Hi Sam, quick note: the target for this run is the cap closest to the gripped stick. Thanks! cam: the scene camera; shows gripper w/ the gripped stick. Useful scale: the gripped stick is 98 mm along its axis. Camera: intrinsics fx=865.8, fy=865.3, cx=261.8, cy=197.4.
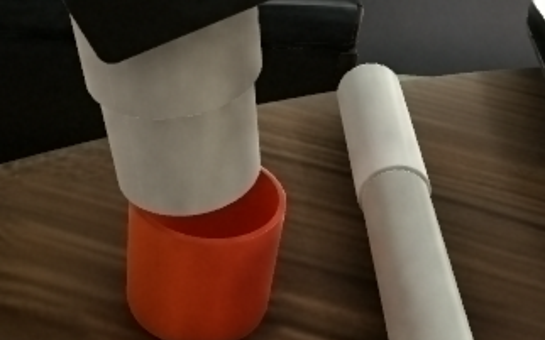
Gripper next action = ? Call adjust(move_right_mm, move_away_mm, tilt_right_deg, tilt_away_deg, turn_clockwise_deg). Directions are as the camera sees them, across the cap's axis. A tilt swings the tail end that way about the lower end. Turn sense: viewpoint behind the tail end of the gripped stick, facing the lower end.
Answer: adjust(3.6, 0.9, 11, 4, 0)
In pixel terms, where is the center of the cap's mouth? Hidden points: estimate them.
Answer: (208, 192)
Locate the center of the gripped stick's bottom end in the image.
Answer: (189, 168)
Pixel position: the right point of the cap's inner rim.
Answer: (279, 199)
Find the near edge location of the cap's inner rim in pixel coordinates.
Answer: (205, 238)
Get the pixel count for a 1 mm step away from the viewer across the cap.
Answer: 3.5
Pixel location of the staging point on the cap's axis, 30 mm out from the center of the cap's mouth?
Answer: (226, 32)
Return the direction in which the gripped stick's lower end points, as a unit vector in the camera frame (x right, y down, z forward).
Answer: [0.06, 0.76, 0.65]
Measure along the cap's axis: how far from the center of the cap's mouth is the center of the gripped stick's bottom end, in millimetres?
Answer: 5 mm
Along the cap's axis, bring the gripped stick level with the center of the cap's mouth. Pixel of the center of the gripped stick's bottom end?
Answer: (187, 193)
